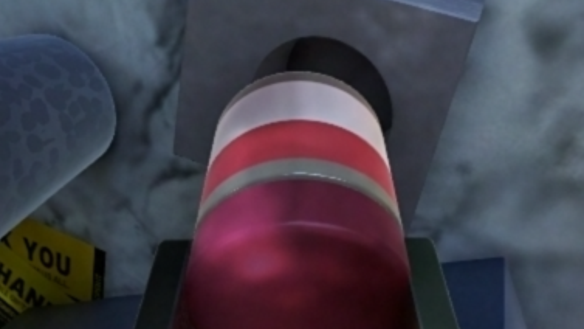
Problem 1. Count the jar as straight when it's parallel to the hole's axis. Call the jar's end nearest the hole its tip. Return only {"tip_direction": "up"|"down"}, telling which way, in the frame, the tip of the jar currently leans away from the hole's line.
{"tip_direction": "up"}
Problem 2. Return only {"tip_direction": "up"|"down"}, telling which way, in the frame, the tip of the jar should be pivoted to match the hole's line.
{"tip_direction": "down"}
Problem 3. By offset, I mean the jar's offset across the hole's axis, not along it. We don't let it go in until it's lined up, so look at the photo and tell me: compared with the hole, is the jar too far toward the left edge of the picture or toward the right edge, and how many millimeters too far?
Toward the right edge, 2.2 mm
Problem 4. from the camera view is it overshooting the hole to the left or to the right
to the right
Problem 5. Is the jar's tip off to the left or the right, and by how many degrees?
The left, 19°
